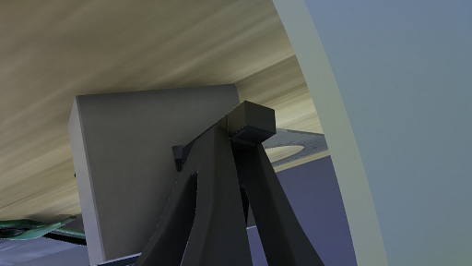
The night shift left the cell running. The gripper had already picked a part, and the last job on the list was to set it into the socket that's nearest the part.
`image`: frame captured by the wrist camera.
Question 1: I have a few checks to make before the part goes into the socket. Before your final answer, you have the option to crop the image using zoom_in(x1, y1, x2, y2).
zoom_in(120, 90, 260, 230)
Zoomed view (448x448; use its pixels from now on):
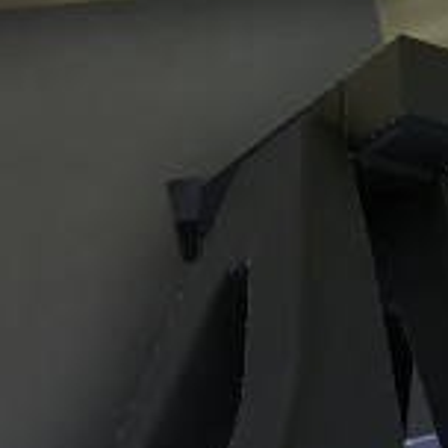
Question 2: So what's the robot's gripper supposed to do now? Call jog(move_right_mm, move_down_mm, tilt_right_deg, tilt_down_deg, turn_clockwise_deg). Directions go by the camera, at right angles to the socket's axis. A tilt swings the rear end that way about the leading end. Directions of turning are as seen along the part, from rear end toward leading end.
jog(-0.5, -3.0, -11, 8, -17)
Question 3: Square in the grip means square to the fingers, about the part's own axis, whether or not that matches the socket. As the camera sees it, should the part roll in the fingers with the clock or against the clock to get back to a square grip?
with the clock
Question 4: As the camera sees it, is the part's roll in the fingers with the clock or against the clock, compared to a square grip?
against the clock
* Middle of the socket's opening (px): [225, 214]
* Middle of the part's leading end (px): [241, 231]
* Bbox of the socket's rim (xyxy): [165, 167, 285, 263]
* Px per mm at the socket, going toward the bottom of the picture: 8.5
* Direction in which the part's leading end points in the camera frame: [-0.56, 0.39, 0.73]
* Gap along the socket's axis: 4.3 mm
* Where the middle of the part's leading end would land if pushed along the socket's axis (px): [229, 240]
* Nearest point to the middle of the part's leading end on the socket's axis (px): [237, 204]
